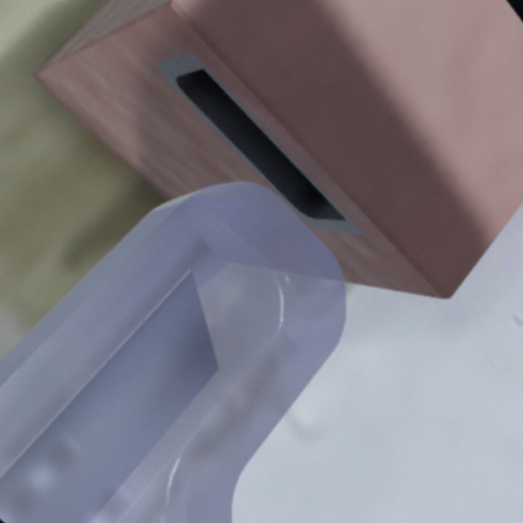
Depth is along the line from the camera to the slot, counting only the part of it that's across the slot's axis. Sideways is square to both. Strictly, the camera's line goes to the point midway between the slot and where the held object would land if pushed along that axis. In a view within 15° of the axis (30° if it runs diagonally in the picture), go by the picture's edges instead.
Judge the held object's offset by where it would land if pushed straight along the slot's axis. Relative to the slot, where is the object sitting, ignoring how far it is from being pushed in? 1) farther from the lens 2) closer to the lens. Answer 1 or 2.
2

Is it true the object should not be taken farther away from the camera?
No

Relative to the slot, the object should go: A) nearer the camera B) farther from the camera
B

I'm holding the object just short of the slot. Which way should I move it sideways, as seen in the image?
Left.

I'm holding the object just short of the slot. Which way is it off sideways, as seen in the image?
Right.

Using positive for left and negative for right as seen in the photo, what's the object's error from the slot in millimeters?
-8.2 mm

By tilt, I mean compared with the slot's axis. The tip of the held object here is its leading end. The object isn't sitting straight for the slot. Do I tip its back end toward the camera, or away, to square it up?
Away

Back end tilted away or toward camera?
toward

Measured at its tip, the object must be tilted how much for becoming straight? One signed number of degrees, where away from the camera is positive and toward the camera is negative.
-13°
